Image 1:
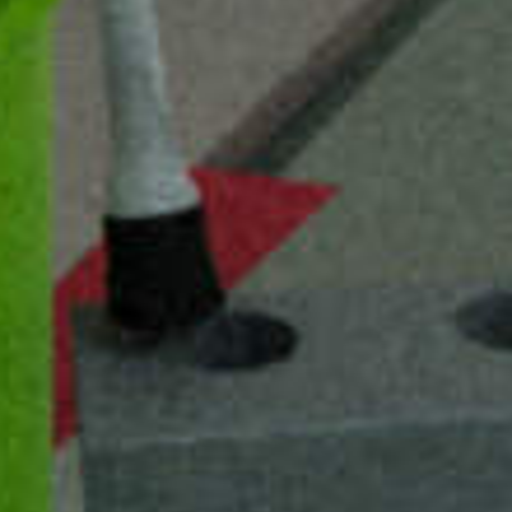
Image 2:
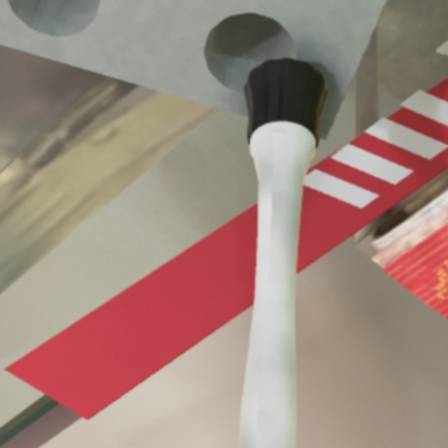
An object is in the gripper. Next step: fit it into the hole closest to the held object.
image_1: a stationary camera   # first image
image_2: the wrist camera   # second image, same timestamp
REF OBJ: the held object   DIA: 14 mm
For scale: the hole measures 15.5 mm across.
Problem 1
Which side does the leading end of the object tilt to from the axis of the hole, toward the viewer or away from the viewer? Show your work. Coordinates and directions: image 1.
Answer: If it were straight, the object would be seen about 63° from end-on
It's seen about 77° from end-on
Its back end leans 77 - 63 = 14° away from the viewer, so its leading end points toward the viewer
Final answer: Toward
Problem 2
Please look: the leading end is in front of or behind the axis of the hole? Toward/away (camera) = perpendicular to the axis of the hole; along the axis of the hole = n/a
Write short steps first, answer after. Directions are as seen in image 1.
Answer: Image 1: leading end at [167, 314], hole at [231, 341]
Image 2: leading end at [286, 85], hole at [250, 54]
Let g be the gap along the axis, d the offset away from image 1's camera, and s the offset to the right in image 1
s ≈ -7.3 mm
In image 1 it looks 3.3 mm out along the axis: 0.89 g + 0.46 d + 0.01 s = 3.3
In image 2 it looks 4.3 mm out along the axis: 0.52 g + 0.83 d - 0.21 s = 4.3
Solving: g = 3.1 mm, d = 1.4 mm
Final answer: Behind
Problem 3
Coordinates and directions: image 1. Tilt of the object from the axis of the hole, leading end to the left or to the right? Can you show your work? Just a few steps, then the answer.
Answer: Leading end at [167, 314]
30 mm back along its center line: [130, 58]
If it were straight, that would be at [154, 71]
The difference has a component of 23.6 px to the left
At about 9.03 px/mm, that's 23.6 / 9.03 = 2.6 mm
Its back end leans asin(2.6 / 30) = 5° that way, so its leading end points to the right
Final answer: Right
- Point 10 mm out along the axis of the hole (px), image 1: [228, 263]
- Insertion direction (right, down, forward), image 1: [-0.01, 0.87, 0.49]
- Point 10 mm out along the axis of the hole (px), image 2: [246, 86]
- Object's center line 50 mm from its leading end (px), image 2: [272, 339]
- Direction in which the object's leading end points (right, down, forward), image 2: [0.05, -0.84, 0.55]
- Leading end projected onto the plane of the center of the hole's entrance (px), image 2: [286, 75]
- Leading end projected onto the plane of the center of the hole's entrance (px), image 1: [168, 337]
